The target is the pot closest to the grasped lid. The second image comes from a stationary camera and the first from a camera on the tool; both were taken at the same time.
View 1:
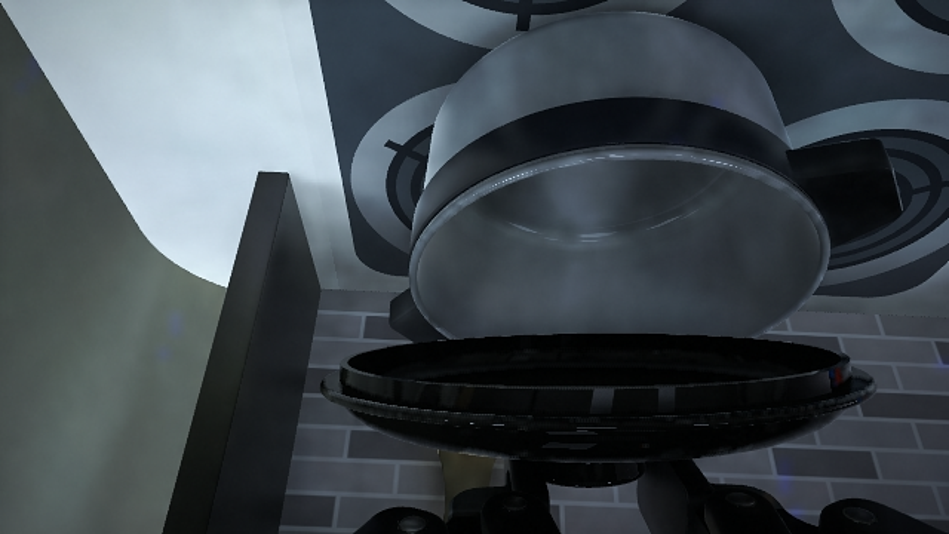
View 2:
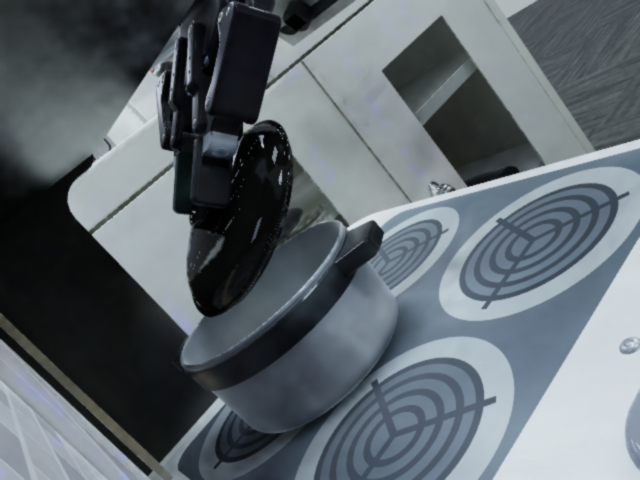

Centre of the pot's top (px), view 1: [610, 291]
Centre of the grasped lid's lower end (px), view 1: [580, 351]
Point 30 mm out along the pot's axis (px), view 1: [618, 384]
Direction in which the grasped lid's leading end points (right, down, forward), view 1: [-0.03, -1.00, 0.02]
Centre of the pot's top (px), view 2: [259, 288]
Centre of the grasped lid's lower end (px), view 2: [242, 219]
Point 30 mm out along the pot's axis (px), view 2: [225, 250]
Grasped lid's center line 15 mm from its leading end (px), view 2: [220, 211]
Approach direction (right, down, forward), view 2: [0.63, 0.74, 0.24]
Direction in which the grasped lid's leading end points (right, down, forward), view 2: [0.82, 0.29, 0.49]
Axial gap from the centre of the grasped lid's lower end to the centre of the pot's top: 33.7 mm
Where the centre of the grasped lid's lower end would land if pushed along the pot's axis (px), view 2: [278, 259]
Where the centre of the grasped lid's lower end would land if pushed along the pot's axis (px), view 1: [573, 238]
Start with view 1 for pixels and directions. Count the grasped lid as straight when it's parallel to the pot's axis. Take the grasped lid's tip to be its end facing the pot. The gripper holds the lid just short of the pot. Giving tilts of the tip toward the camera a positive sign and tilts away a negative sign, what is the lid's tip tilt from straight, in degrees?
+32°
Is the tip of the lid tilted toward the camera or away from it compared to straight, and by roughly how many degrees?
Toward the camera, 32°
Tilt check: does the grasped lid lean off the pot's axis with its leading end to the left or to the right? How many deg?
3 deg right
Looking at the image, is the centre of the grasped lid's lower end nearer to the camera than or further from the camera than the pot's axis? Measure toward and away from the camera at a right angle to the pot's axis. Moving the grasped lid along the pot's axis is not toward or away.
Nearer
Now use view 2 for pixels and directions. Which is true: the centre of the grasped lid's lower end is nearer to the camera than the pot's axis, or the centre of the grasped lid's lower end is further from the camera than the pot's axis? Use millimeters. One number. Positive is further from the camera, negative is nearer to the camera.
23.7
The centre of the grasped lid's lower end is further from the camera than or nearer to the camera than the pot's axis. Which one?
Further
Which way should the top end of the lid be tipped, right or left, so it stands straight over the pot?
It should be tipped right.
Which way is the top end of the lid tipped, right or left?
It's tipped left.
